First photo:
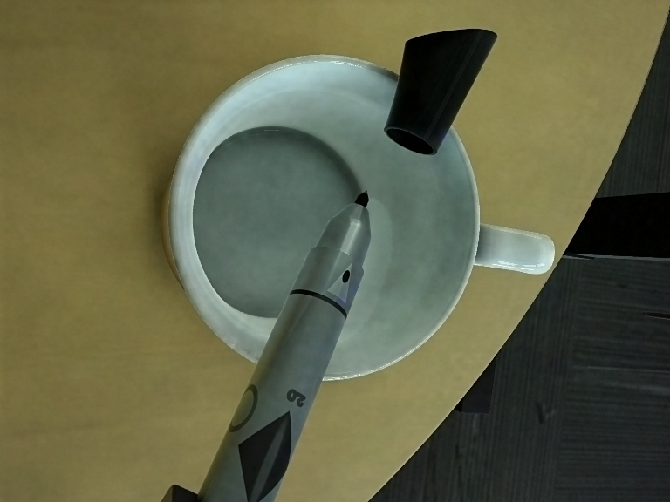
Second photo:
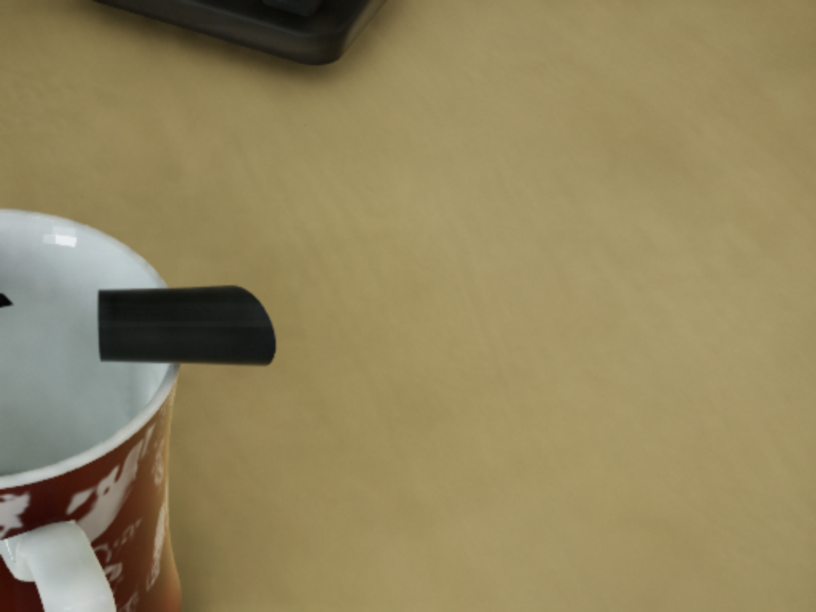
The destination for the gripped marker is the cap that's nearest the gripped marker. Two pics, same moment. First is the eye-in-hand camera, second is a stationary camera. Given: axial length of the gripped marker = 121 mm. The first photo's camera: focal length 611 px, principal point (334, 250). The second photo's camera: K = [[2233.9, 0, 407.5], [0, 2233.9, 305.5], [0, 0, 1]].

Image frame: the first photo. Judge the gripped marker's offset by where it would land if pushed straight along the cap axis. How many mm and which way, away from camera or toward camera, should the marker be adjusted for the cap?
3 mm away from the camera.
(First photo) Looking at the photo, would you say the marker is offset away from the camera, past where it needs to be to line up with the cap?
No
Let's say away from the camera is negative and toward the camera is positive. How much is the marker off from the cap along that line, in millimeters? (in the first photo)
+3 mm
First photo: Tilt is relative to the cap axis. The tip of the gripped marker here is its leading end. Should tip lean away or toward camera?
toward
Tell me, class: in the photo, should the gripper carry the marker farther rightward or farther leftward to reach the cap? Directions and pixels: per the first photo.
It should carry it farther rightward.
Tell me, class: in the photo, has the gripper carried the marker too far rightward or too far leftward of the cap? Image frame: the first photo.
It has carried it too far leftward.
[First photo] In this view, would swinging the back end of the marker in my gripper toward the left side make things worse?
No
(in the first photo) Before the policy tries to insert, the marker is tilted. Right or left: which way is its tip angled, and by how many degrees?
Left, 3 degrees
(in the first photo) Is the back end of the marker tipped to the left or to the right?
right
